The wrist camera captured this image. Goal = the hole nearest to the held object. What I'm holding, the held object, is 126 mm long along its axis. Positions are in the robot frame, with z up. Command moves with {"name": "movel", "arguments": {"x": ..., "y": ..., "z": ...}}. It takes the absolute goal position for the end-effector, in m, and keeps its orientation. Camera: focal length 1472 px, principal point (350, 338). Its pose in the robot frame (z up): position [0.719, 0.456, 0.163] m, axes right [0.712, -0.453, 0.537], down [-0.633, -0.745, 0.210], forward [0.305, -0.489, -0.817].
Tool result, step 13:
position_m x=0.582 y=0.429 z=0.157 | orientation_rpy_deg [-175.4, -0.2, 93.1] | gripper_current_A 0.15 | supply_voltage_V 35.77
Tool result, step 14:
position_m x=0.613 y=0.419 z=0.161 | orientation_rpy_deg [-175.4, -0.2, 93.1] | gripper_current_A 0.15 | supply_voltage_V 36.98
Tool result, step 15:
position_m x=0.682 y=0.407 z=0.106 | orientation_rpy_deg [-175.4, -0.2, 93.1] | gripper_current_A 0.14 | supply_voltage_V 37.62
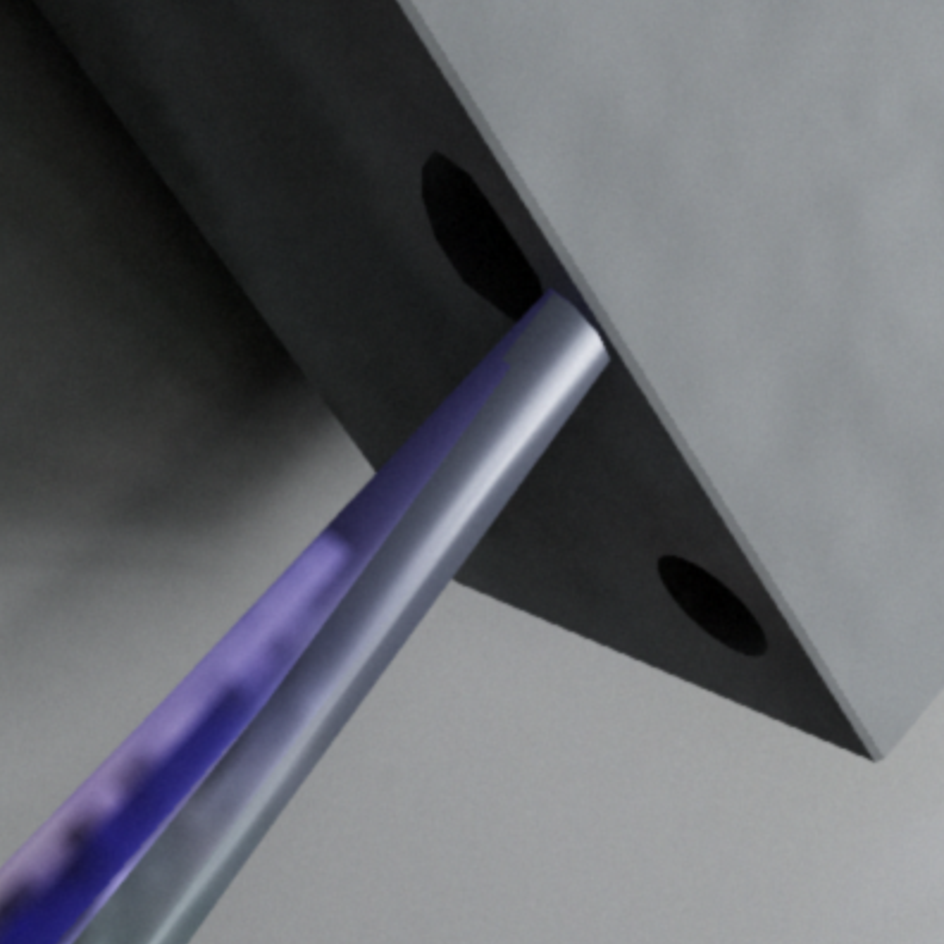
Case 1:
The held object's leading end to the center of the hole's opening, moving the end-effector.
{"name": "movel", "arguments": {"x": 0.683, "y": 0.410, "z": 0.098}}
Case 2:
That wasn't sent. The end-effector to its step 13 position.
{"name": "movel", "arguments": {"x": 0.582, "y": 0.429, "z": 0.157}}
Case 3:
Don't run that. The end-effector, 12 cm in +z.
{"name": "movel", "arguments": {"x": 0.682, "y": 0.407, "z": 0.226}}
